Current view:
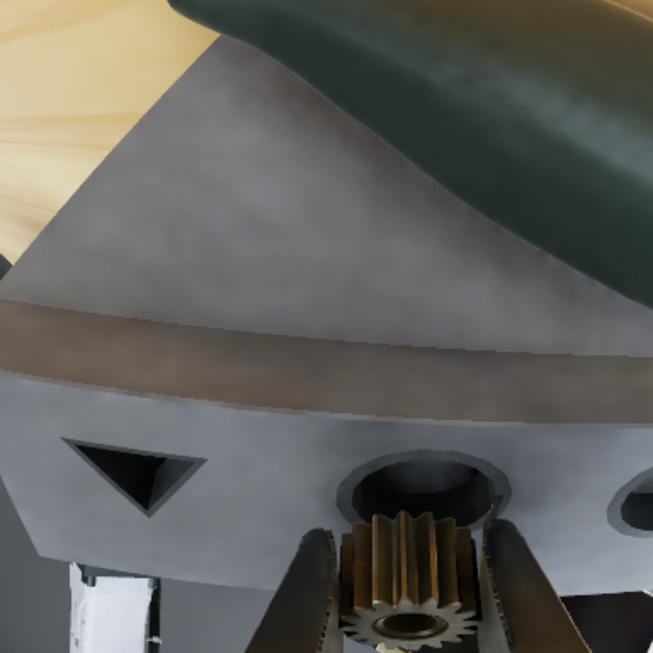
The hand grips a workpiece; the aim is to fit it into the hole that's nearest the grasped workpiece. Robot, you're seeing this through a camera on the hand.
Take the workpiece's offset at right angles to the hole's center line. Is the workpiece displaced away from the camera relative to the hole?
Yes

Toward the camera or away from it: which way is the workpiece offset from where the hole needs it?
Away

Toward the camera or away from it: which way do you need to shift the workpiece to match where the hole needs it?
Toward

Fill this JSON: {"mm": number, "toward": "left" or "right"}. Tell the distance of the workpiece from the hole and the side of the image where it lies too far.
{"mm": 2.6, "toward": "left"}

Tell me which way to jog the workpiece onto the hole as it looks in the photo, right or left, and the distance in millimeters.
Right, 2.6 millimeters

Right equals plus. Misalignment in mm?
-2.6 mm
